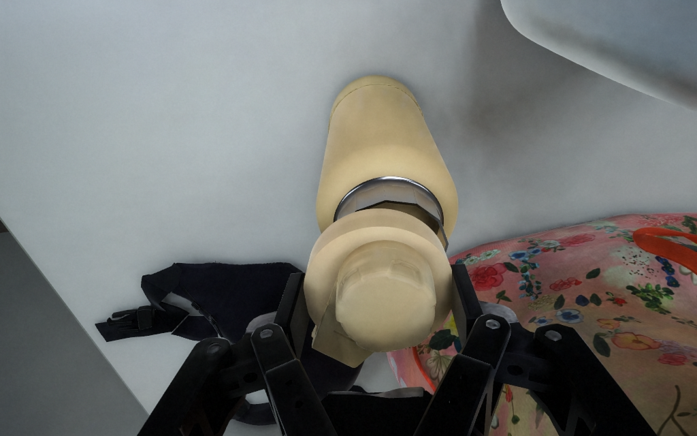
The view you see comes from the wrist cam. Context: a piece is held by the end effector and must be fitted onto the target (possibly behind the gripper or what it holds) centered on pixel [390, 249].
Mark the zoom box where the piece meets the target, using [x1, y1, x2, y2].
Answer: [230, 120, 490, 380]
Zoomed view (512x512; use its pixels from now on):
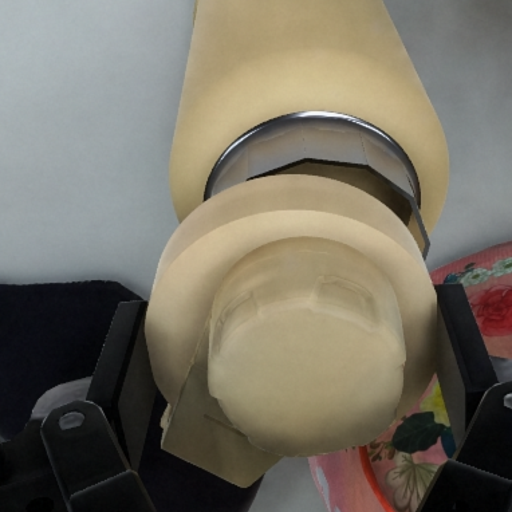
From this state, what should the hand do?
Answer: Swing the piece's back end 6° to the far side, pivoting on its leading end. Move the piece 0.0081 m right and 0.0035 m to the far side. Then guide it straight on.
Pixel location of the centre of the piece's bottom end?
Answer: (289, 298)
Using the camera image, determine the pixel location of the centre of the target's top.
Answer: (316, 255)
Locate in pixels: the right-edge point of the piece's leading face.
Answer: (427, 287)
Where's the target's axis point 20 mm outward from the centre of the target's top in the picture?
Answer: (321, 301)
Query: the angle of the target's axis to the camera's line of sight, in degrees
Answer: 36
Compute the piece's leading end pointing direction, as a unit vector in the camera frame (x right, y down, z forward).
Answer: [0.04, -0.42, 0.91]
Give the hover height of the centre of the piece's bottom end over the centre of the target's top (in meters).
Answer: 0.0221
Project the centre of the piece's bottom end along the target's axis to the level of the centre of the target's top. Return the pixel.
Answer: (286, 247)
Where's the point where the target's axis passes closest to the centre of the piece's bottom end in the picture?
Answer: (322, 306)
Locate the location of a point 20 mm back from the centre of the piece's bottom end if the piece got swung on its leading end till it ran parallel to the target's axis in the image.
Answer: (293, 352)
